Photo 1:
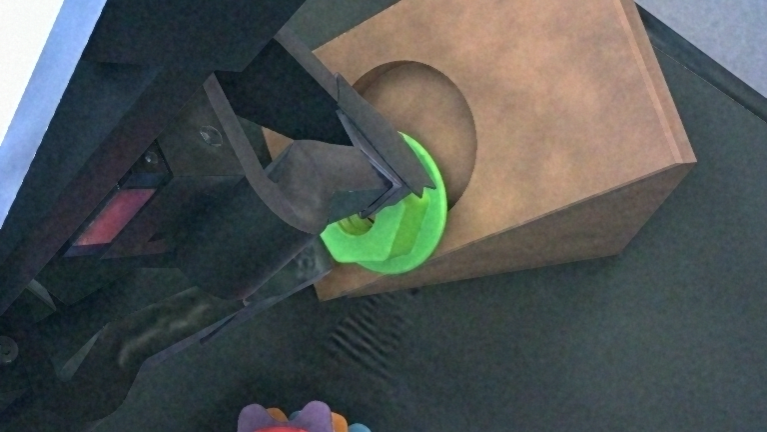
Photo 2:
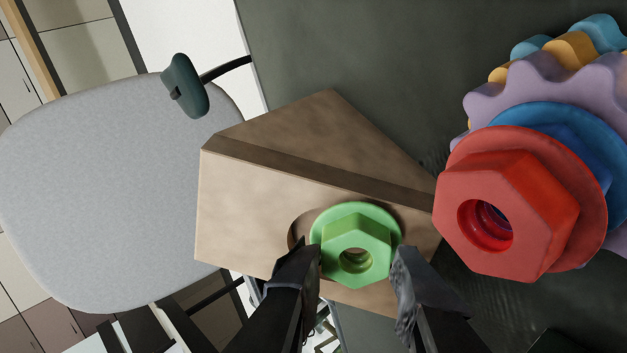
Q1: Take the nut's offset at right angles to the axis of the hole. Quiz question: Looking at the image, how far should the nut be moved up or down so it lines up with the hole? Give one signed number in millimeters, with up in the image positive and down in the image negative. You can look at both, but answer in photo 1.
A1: +13.0 mm
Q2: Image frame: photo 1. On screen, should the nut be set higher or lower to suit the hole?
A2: higher
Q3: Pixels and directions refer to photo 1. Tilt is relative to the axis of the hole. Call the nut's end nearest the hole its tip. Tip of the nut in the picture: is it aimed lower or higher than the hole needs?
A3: higher
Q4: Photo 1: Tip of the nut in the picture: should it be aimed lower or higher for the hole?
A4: lower
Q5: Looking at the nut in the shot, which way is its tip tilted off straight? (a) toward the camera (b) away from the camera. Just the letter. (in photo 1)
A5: a
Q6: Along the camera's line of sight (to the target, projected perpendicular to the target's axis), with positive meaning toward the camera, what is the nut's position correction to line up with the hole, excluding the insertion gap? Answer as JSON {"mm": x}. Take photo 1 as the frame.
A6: {"mm": 2.1}
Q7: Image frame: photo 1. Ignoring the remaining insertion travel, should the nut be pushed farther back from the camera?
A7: No.
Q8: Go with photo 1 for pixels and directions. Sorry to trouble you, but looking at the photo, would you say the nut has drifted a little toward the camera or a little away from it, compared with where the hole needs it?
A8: away
